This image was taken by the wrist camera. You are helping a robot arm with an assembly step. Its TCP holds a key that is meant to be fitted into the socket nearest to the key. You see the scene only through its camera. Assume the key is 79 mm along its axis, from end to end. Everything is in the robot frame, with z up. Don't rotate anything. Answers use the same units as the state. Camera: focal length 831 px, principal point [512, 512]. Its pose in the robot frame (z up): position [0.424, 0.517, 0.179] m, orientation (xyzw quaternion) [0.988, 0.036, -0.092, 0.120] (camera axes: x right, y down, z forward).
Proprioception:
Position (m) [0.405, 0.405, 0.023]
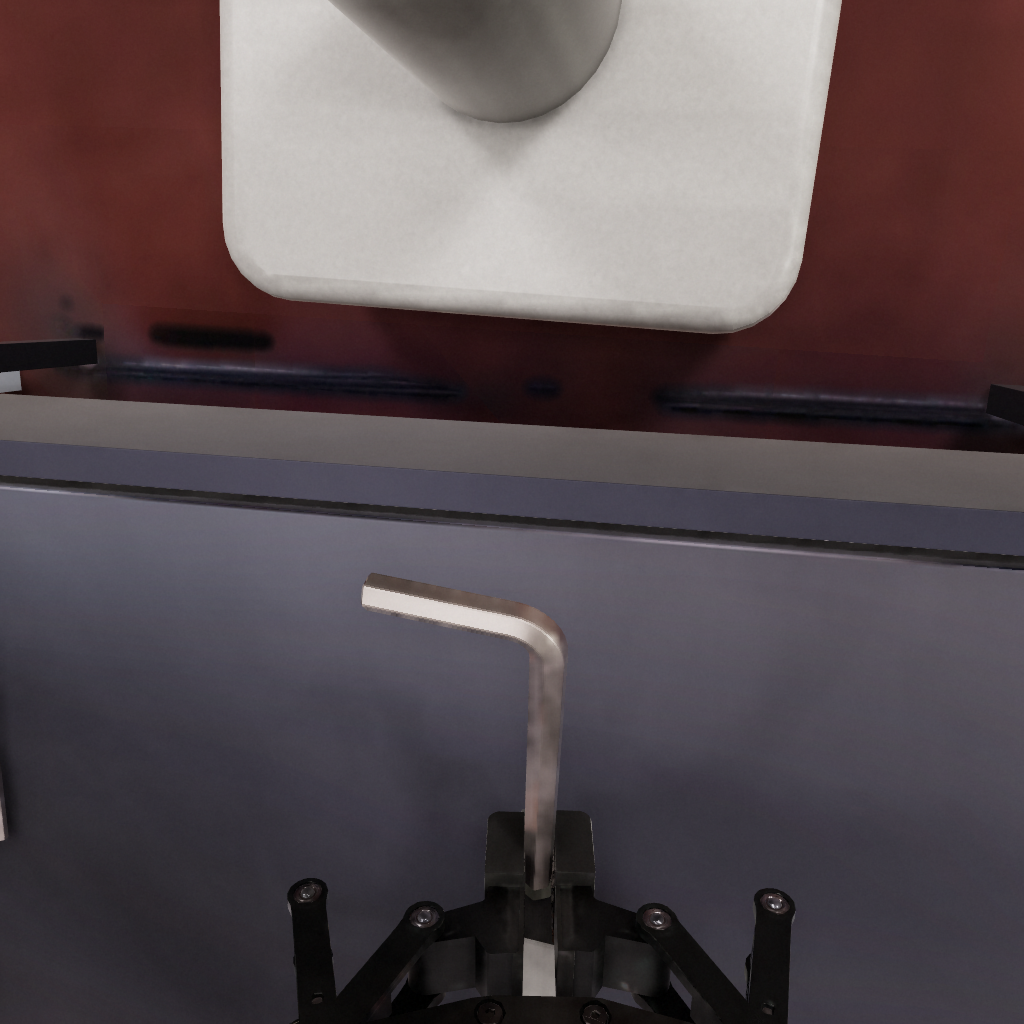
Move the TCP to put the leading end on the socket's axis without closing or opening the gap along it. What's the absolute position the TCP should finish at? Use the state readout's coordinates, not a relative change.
[0.404, 0.406, 0.018]
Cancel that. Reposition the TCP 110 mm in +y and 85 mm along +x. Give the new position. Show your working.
Now at [0.405, 0.405, 0.023]
Move by [0.085, 0.110, 0.000]
x: 0.405 + 0.085 = 0.490
y: 0.405 + 0.110 = 0.515
z: 0.023 + 0.000 = 0.023
Answer: [0.490, 0.515, 0.023]
